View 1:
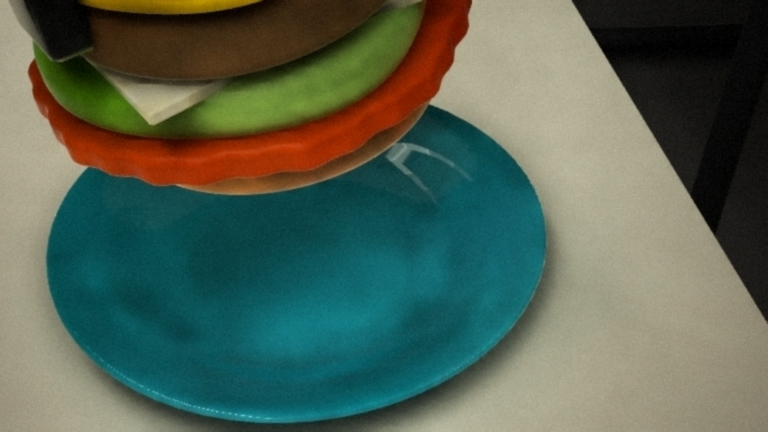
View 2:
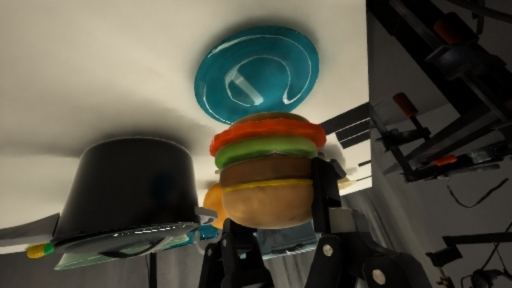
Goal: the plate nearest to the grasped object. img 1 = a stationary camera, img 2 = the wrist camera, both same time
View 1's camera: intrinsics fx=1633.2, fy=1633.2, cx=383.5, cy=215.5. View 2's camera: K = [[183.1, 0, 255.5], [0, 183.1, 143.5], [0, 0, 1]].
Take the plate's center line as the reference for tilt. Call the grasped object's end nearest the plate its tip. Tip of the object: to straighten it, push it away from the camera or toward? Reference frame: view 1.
Toward

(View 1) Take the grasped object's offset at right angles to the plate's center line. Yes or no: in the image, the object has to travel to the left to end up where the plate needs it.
No

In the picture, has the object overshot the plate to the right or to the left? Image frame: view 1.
It has overshot to the left.

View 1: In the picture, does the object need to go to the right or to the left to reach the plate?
It needs to go to the right.

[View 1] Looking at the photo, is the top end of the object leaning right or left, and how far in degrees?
Left, 11°

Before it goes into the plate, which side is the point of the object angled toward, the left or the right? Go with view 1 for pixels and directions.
It's angled toward the right.

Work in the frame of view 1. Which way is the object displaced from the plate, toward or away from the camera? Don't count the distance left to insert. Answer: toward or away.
toward

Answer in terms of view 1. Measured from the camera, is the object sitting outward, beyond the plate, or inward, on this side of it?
Inward

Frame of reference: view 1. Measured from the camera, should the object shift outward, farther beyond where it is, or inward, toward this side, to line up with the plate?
Outward
